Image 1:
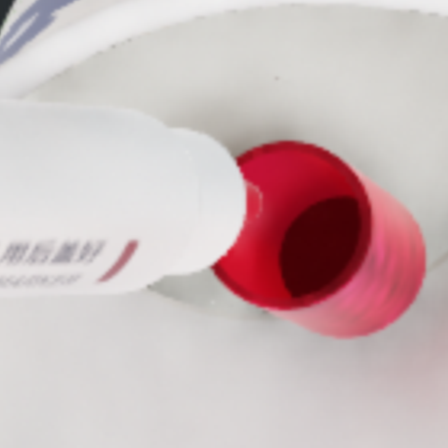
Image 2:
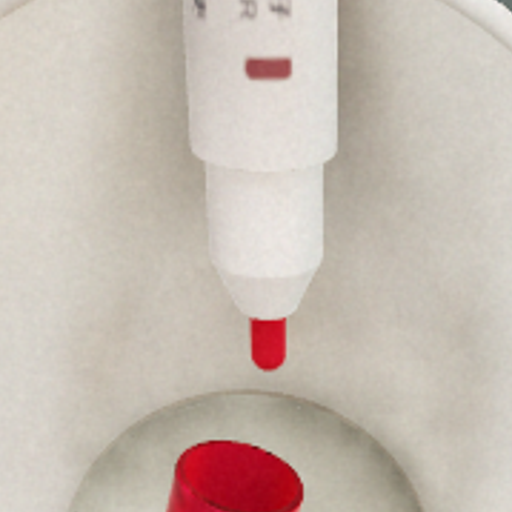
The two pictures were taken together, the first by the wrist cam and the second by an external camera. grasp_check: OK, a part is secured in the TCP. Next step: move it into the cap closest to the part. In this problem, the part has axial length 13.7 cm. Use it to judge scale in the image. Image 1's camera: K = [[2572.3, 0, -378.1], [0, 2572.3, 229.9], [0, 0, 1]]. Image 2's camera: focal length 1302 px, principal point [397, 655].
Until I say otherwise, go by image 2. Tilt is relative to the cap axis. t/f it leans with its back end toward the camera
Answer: false
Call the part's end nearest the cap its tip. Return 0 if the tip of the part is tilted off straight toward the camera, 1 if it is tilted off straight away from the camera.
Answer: 0
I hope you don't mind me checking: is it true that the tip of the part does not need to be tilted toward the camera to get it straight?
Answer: Yes
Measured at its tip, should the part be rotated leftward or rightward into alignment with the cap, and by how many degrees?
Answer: Leftward, 14°
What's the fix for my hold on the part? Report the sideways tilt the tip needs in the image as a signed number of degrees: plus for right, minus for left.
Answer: -14°
